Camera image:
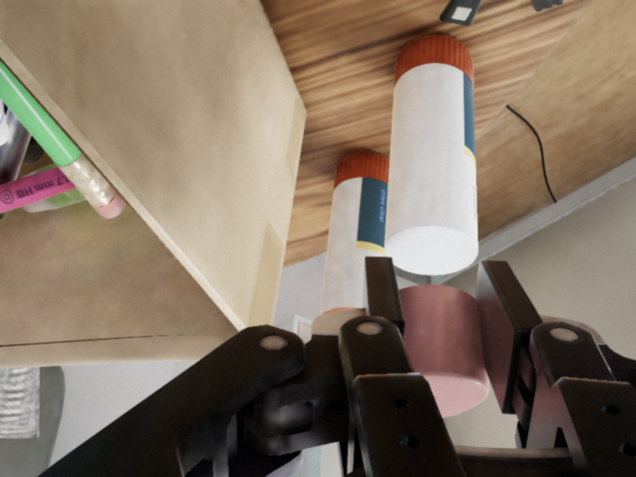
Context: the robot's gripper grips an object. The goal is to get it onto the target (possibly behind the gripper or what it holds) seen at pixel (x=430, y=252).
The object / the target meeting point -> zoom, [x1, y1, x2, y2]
[260, 120, 580, 440]
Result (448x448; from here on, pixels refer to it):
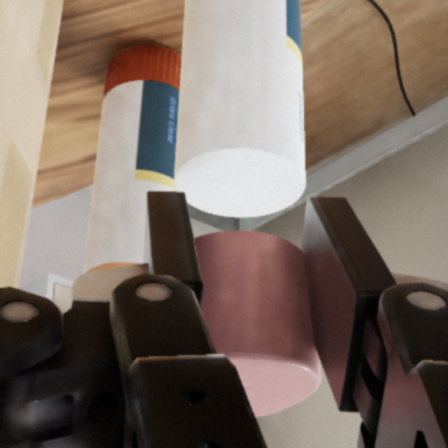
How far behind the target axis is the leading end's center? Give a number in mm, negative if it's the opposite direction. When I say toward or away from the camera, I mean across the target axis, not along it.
-2.8
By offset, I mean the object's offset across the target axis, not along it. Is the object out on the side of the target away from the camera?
No
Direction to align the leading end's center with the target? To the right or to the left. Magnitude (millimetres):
right, 0.3 mm
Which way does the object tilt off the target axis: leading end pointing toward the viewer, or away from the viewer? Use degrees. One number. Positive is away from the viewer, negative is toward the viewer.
4
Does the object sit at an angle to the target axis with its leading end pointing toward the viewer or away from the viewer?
away
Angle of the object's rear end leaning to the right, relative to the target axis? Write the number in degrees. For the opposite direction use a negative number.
3
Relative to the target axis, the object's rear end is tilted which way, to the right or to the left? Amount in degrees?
right, 3°
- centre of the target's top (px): x=238, y=185
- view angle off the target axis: 58°
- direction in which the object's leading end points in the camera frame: [0.07, -0.79, 0.61]
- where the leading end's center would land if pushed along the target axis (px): x=237, y=177
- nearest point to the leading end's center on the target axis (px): x=237, y=276
